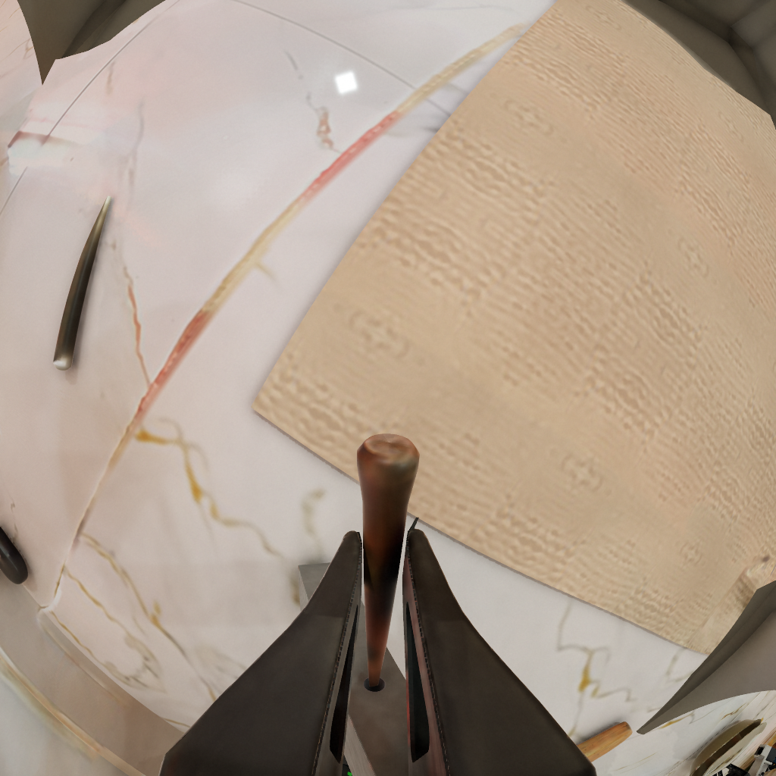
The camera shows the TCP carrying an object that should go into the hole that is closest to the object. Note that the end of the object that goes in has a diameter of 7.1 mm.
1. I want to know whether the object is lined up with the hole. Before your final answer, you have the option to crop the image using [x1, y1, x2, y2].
[320, 620, 420, 720]
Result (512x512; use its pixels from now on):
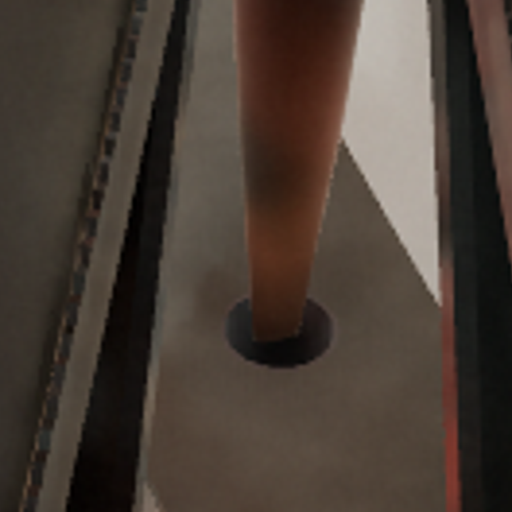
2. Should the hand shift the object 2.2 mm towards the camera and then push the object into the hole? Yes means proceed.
No. That move goes the wrong way. Tilt the object's tail end 12° away from the camera, pivoting on its leading end. Move the object 2.2 mm away from the camera. Then guide it straight in.
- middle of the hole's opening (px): (279, 329)
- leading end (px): (276, 337)
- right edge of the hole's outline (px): (334, 332)
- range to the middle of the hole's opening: 16.9 cm
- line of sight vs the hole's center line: 40°
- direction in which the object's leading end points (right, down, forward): [-0.06, 0.95, 0.30]
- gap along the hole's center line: 1.5 mm
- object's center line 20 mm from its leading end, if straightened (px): (287, 175)
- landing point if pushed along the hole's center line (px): (275, 348)
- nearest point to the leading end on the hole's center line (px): (279, 318)
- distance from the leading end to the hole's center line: 2.2 mm
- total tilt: 12°
